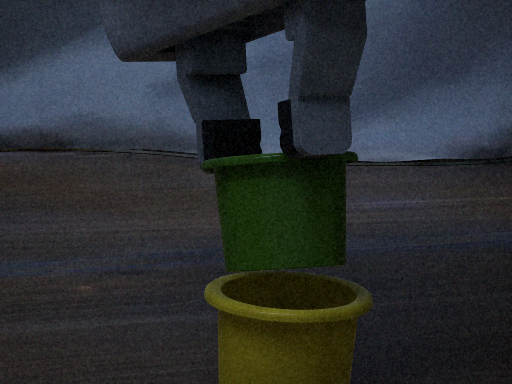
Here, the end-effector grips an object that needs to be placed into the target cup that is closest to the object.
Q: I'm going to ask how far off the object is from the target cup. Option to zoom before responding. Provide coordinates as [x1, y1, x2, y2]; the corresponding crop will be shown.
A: [140, 124, 400, 384]
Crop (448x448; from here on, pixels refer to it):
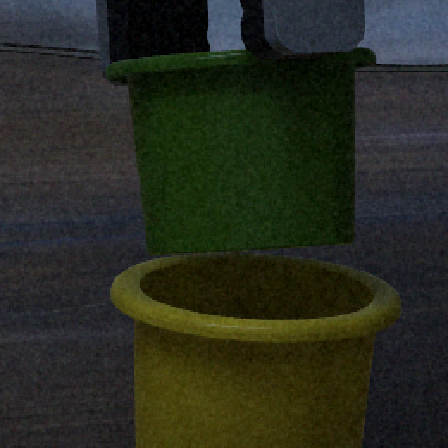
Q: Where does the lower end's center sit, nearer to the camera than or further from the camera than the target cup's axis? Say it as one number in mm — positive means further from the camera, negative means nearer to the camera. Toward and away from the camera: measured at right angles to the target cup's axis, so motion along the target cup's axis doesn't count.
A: -1.3
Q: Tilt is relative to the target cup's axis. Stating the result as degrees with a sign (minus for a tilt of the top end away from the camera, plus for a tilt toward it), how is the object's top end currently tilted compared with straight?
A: -13°
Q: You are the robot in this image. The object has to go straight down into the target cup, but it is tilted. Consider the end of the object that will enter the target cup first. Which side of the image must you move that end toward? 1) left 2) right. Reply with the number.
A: 1
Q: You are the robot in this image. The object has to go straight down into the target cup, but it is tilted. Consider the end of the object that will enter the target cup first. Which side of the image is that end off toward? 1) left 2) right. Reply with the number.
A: 2
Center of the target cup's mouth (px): (256, 286)
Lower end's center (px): (251, 249)
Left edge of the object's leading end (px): (147, 254)
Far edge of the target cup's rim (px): (258, 257)
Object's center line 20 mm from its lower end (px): (245, 143)
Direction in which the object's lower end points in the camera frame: [0.06, 1.00, -0.03]
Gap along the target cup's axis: 7.7 mm
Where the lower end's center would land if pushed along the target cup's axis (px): (249, 288)
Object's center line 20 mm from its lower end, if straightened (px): (256, 145)
